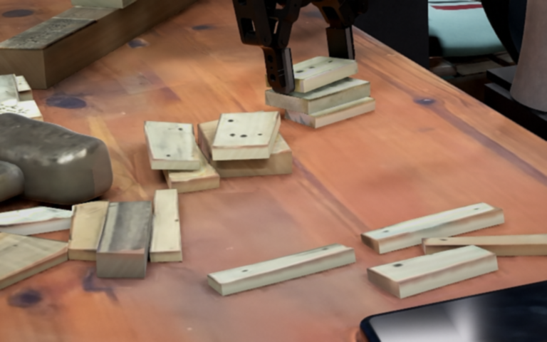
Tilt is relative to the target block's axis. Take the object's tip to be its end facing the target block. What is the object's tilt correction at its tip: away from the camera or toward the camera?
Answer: The tip needs 2° away from the camera.

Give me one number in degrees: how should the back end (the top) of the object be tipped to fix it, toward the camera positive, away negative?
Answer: +2°

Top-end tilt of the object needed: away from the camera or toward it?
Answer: The top end needs tilting 2° toward the camera.

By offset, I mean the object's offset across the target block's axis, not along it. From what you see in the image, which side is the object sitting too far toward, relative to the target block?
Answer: The left

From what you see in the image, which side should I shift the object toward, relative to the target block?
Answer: The right

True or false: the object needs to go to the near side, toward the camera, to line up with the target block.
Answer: True

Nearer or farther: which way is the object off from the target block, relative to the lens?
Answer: Farther

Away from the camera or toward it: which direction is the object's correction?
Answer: Toward the camera.

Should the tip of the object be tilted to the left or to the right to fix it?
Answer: The tip should be tilted to the left.

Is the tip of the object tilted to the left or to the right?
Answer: The tip is tilted to the right.
